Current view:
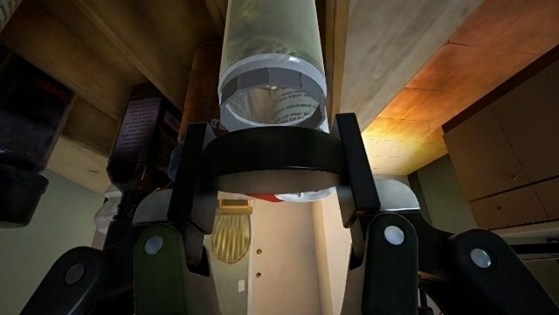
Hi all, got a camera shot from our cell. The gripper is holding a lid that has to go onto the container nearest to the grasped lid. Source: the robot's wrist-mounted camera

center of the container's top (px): (273, 120)
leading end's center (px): (274, 153)
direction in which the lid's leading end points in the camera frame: [-0.04, -0.96, 0.29]
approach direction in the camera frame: [-0.03, -0.91, 0.42]
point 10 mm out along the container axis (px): (273, 141)
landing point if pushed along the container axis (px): (273, 117)
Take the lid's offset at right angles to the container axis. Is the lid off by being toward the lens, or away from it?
Toward the lens, 2.2 mm.
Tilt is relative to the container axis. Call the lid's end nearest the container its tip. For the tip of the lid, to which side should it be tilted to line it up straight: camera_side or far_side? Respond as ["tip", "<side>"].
["tip", "far_side"]
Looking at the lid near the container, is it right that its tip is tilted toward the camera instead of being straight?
Yes
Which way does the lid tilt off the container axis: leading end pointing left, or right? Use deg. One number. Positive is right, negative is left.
-1
